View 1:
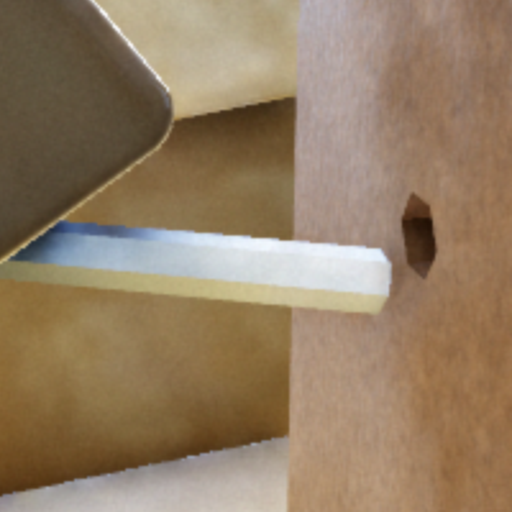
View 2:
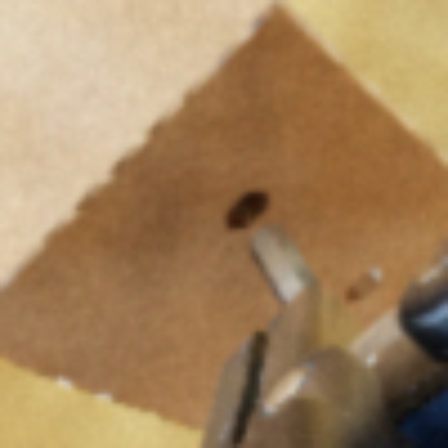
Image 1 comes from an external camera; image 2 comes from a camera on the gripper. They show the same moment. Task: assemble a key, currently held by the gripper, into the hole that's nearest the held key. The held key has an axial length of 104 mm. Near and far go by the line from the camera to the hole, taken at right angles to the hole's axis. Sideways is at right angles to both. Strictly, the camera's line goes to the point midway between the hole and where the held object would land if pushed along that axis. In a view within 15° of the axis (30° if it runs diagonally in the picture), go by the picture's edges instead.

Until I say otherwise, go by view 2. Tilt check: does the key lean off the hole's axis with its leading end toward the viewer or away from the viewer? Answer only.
Away
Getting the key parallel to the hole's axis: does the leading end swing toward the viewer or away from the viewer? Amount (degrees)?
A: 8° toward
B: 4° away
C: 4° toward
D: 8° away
A
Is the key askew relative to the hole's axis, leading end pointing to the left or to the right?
Right
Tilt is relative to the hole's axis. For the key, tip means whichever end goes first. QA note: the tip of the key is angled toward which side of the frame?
Right
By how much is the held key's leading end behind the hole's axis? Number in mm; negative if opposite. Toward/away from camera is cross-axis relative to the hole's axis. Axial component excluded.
4.4
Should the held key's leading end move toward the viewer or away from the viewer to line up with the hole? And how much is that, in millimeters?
4.4 mm toward
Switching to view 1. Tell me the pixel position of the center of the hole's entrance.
[418, 235]
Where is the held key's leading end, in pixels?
[381, 281]
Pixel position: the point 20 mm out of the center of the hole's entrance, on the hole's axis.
[168, 262]
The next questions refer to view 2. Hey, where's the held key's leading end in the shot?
[265, 238]
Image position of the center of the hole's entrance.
[246, 210]
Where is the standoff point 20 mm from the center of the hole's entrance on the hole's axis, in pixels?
[345, 323]
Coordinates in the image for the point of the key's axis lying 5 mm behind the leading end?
[282, 266]
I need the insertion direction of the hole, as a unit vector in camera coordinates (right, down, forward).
[-0.56, -0.67, 0.49]
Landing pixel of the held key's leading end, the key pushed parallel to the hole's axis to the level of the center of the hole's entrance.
[255, 226]
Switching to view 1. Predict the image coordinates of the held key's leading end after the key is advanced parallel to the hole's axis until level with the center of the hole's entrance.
[409, 279]
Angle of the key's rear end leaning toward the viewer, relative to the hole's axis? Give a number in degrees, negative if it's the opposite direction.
-2
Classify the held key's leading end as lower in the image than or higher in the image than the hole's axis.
Lower
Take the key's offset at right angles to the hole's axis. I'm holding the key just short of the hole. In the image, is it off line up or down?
down
